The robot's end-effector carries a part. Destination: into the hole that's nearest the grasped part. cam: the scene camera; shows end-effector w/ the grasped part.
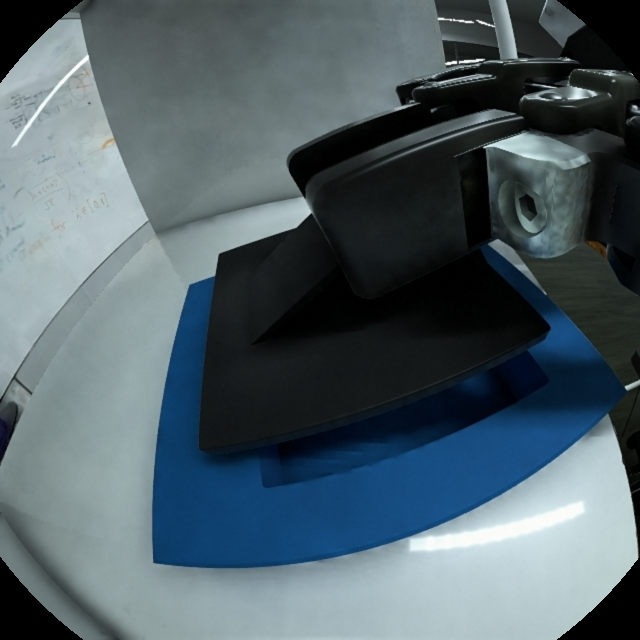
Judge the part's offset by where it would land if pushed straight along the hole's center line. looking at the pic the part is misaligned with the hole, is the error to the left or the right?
to the left
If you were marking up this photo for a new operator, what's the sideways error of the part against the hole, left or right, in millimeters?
Left, 7.2 mm
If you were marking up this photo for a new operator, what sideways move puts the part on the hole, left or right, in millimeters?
Right, 7.2 mm
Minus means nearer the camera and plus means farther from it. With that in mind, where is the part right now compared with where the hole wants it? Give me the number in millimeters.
+1.9 mm
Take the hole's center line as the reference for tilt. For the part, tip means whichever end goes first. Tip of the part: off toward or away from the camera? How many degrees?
Away, 2°
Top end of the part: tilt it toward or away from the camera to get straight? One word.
away
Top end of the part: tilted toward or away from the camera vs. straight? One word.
toward
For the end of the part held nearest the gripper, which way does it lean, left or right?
left
